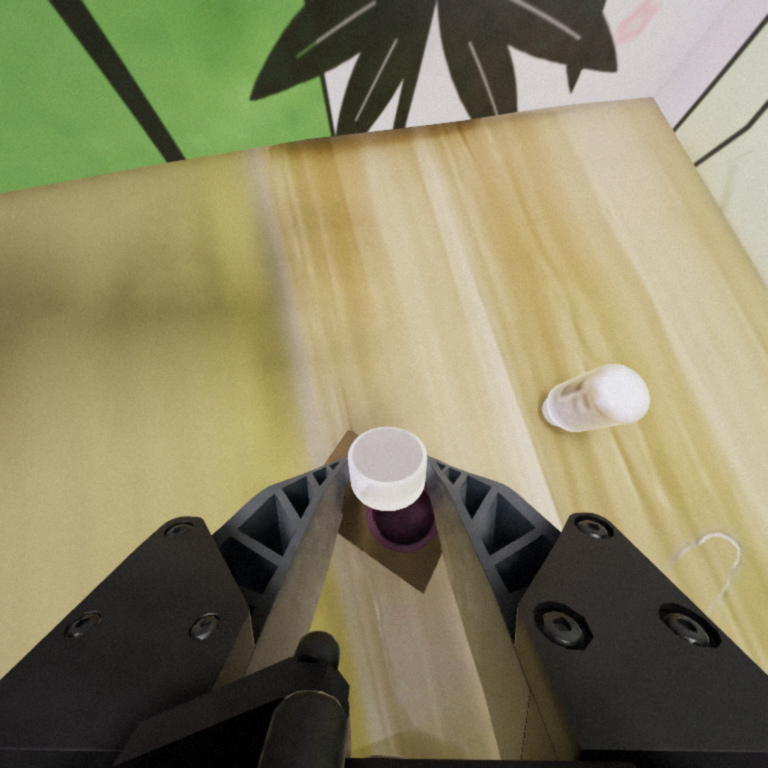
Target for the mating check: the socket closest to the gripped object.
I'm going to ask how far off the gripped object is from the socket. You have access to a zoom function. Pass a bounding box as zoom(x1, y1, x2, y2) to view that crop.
zoom(290, 380, 470, 560)
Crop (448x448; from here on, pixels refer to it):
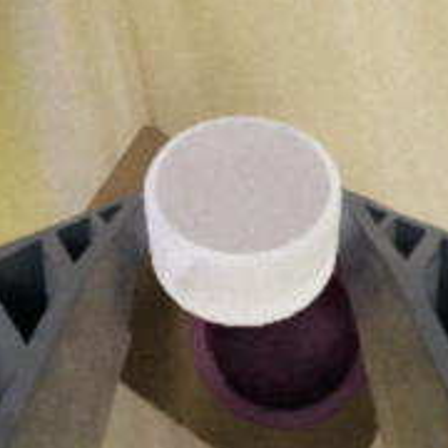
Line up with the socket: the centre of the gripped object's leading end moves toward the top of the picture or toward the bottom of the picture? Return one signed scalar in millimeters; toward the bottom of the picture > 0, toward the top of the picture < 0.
3.5
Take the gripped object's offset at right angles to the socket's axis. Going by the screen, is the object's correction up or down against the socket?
The correction is down on the screen.
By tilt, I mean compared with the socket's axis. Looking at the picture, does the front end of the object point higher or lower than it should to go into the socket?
lower
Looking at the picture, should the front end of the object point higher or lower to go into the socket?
higher
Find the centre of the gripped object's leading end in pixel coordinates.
[243, 245]
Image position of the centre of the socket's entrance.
[281, 322]
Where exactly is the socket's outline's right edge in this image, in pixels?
[360, 320]
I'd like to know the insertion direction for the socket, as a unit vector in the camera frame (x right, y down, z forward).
[0.12, 0.54, 0.83]
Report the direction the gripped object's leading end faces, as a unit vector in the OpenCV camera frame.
[0.02, 0.81, 0.58]
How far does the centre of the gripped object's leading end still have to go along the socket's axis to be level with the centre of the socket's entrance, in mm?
Hard to tell from nearly end-on: about 35 to 52 mm. A look from the side would help.
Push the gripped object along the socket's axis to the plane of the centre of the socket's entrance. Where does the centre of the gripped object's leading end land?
[265, 303]
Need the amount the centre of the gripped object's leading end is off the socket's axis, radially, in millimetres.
4.6 mm
